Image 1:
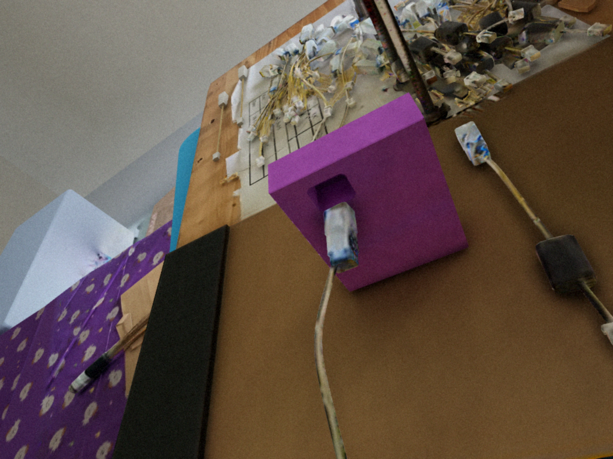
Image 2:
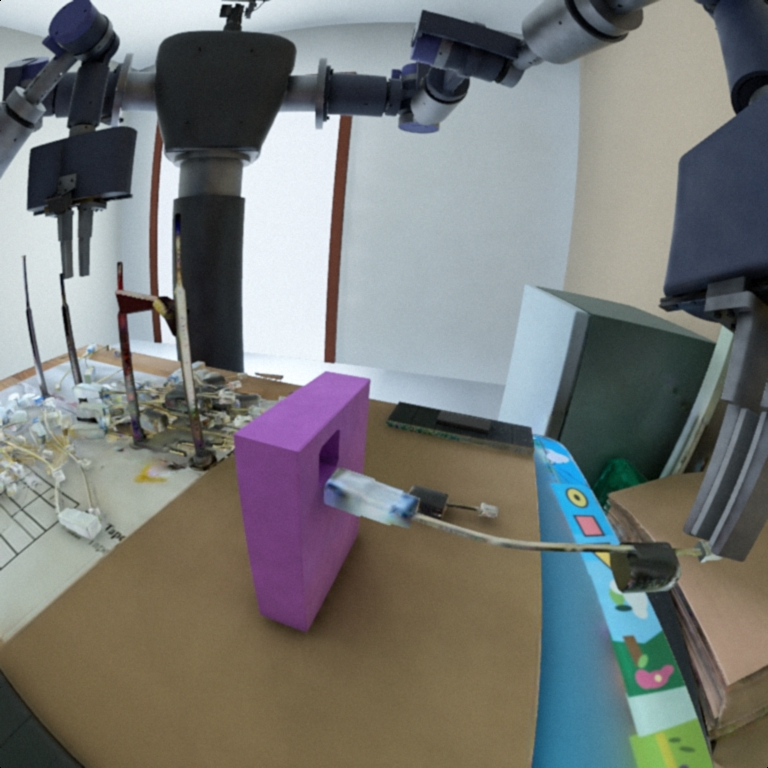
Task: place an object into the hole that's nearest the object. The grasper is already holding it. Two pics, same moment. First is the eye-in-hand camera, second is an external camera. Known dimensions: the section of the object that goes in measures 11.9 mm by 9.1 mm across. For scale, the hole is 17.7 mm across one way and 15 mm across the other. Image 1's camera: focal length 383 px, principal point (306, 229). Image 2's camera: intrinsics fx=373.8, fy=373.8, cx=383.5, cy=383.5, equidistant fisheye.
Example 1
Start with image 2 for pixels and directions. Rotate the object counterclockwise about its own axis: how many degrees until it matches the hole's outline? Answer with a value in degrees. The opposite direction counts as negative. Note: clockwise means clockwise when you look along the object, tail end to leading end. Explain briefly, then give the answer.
Across its leading end, its midline runs from (323, 495) to (338, 474)
Matched to the hole, that would run from (323, 493) to (338, 476)
So it's rolled about 8° counterclockwise
Answer: -8

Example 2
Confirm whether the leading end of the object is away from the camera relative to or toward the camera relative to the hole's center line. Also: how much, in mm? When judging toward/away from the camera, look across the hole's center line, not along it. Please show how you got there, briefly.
Image 2: leading end at (331, 484), hole at (329, 457)
Image 1: leading end at (338, 210), hole at (331, 193)
Let g be the gap along the axis, d the offset away from image 2's camera, and s the offset downward in image 2
s ≈ 8.6 mm
In image 2 it looks 2.5 mm out along the axis: 0.95 g + 0.31 d - 0.01 s = 2.5
In image 1 it looks 1.5 mm across the axis (right is positive): 0.95 d - 0.31 s = 1.5
Solving: g = 1.3 mm, d = 4.4 mm
Answer: 4.4 mm away

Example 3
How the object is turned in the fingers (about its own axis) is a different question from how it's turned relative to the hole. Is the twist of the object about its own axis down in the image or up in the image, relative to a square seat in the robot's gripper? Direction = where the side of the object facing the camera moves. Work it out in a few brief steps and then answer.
Across its leading end, its midline runs from (323, 495) to (338, 474)
Square in the fingers, that would run from (323, 489) to (337, 479)
So it's rolled about 22° down in the image
Answer: down

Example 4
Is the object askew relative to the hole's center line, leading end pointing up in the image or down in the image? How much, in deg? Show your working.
Leading end at (331, 484)
50 mm back along its center line: (479, 527)
If it were straight, that would be at (481, 517)
The difference has a component of 10.5 px down in the image
At about 3.15 px/mm, that's 10.5 / 3.15 = 3.3 mm
Its tail end leans asin(3.3 / 50) = 4° that way, so its leading end points up in the image
Answer: 4 degrees up

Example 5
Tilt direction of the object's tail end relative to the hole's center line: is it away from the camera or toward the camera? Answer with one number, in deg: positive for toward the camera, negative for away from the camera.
2
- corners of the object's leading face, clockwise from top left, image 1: (322, 211), (344, 199), (355, 210), (333, 221)
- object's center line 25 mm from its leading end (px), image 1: (345, 256)
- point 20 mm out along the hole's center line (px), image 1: (338, 226)
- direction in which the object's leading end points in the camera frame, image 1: [-0.04, -0.75, 0.66]
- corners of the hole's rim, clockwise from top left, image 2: (340, 426), (338, 464), (318, 490), (319, 449)
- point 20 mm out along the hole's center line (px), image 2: (389, 471)
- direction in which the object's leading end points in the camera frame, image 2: [-0.94, -0.22, 0.26]
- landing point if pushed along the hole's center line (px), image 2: (327, 483)
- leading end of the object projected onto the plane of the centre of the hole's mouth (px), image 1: (338, 208)

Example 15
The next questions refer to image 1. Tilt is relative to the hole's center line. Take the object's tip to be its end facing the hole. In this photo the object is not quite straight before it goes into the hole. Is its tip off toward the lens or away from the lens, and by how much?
Toward the lens, 3°

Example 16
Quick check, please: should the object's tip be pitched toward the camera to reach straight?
No
